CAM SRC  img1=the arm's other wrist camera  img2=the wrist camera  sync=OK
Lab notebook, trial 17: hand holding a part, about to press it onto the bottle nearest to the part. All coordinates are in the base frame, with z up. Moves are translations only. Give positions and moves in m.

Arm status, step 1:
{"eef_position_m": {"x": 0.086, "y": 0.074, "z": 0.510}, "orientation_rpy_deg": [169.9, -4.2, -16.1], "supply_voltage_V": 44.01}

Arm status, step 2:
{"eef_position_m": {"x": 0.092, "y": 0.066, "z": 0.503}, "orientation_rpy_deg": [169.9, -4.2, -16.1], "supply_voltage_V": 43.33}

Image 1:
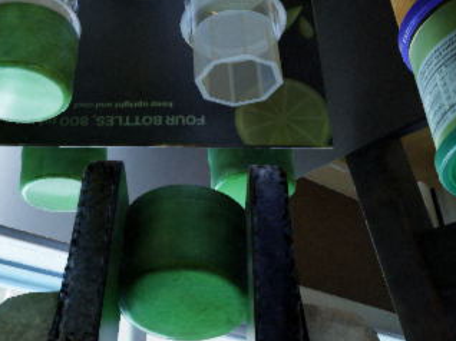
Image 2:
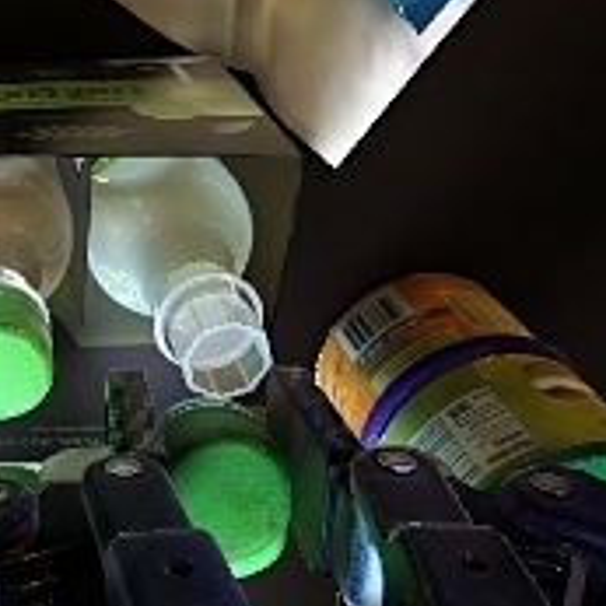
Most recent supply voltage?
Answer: 43.33 V
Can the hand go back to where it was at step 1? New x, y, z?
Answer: {"x": 0.086, "y": 0.074, "z": 0.510}
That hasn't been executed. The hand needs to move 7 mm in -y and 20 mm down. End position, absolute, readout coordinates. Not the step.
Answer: {"x": 0.092, "y": 0.059, "z": 0.483}
